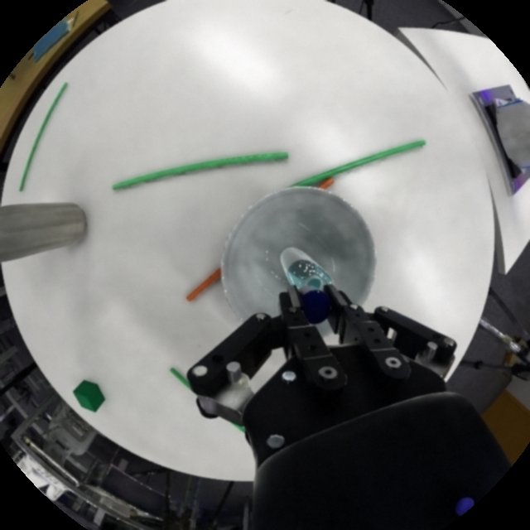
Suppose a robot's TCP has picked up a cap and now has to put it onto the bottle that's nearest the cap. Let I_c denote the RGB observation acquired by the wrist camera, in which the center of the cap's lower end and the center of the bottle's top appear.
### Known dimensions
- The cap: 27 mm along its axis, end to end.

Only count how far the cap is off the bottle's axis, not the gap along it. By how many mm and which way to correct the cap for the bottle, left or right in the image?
8.3 mm right
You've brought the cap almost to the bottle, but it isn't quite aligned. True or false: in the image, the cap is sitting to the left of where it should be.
True
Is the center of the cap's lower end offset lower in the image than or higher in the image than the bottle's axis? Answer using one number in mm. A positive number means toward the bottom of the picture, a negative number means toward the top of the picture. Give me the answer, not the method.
+7.6
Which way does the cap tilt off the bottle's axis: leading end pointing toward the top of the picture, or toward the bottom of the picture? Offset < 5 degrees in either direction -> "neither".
down
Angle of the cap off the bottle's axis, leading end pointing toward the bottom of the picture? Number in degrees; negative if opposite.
+9
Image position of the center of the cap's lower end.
(307,300)
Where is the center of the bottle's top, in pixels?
(313,283)
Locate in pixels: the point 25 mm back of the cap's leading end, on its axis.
(314,307)
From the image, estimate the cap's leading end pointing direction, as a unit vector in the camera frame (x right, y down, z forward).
[-0.01, -0.05, 1.00]
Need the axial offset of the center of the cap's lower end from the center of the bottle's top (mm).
19.4 mm
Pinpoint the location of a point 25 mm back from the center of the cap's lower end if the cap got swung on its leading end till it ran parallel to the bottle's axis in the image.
(314,312)
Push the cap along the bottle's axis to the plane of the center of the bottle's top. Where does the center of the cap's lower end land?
(303,292)
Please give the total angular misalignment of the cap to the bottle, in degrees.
9 degrees
